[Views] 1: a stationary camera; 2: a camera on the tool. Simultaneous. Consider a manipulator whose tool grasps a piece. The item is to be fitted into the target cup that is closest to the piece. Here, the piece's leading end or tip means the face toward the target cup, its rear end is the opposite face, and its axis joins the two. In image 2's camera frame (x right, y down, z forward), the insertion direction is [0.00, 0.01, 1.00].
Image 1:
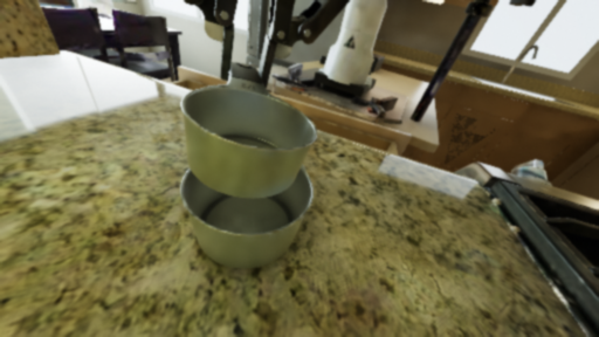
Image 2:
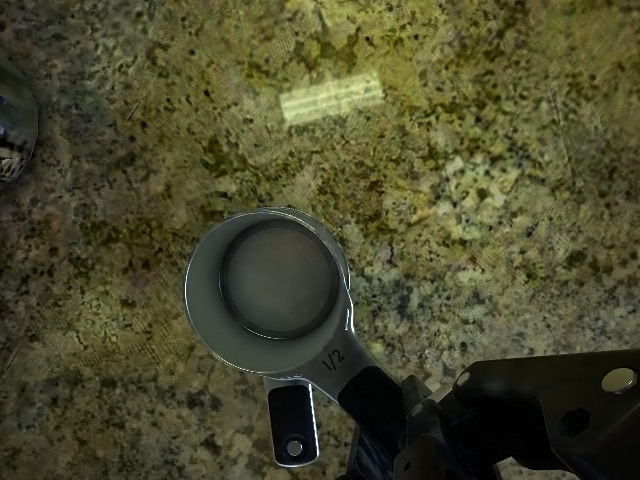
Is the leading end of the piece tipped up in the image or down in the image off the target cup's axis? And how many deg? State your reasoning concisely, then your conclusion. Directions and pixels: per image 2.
Leading end at [279, 279]
30 mm back along its center line: [264, 291]
If it were straight, that would be at [270, 286]
The difference has a component of 5.0 px down in the image
At about 2.26 px/mm, that's 5.0 / 2.26 = 2.2 mm
Its rear end leans asin(2.2 / 30) = 4° that way, so its leading end points up in the image
Final answer: Up, 4 deg
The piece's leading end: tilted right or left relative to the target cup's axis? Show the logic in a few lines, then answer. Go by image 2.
Leading end at [279, 279]
30 mm back along its center line: [264, 291]
If it were straight, that would be at [270, 286]
The difference has a component of 5.7 px left
At about 2.25 px/mm, that's 5.7 / 2.25 = 2.5 mm
Its rear end leans asin(2.5 / 30) = 5° that way, so its leading end points right
Final answer: Right
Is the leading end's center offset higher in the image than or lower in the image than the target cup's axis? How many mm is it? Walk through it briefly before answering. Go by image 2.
Leading end at [279, 279], target cup at [274, 281]
Gap along the axis ≈ 15.1 mm
Pushed straight in, it lands at [282, 277]
Its miss has a component of 4.1 px up in the image
Scale that way ≈ 1.73 px/mm
Offset = 4.1 / 1.73 = 2.4 mm
Final answer: Higher, 2.4 mm
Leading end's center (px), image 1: [246, 162]
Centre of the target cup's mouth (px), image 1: [252, 181]
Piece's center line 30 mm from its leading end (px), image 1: [254, 120]
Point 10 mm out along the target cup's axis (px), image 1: [253, 169]
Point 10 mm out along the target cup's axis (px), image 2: [272, 283]
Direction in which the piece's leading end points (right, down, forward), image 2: [0.09, -0.06, 0.99]
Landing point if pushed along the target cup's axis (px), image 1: [245, 180]
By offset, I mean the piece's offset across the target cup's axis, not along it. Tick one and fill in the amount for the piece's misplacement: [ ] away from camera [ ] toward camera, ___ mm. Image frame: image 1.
Away from camera, 0.9 mm
